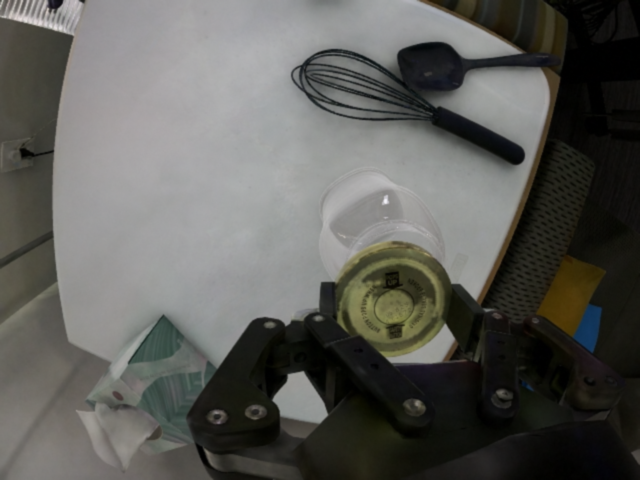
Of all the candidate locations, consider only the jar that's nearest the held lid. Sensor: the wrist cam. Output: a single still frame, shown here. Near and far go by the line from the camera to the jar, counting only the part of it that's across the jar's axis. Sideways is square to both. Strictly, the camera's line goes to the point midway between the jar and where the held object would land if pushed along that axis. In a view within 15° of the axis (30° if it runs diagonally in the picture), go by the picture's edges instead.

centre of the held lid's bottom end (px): [390, 298]
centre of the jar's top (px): [399, 278]
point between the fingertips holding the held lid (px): [389, 294]
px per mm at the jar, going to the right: 1.8
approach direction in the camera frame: [0.00, -0.33, 0.94]
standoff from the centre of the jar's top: 6.3 mm
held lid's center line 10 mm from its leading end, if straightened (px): [394, 308]
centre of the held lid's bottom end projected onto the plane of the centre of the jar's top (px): [388, 292]
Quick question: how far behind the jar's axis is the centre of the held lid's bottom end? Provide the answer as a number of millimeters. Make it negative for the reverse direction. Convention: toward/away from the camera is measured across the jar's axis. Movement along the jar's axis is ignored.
5.1
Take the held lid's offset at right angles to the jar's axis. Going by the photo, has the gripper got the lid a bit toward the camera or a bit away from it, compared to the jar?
A bit away from the camera, 5.1 mm.
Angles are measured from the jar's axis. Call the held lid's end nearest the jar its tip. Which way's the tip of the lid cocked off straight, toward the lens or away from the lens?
Away
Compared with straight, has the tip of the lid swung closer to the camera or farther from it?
farther
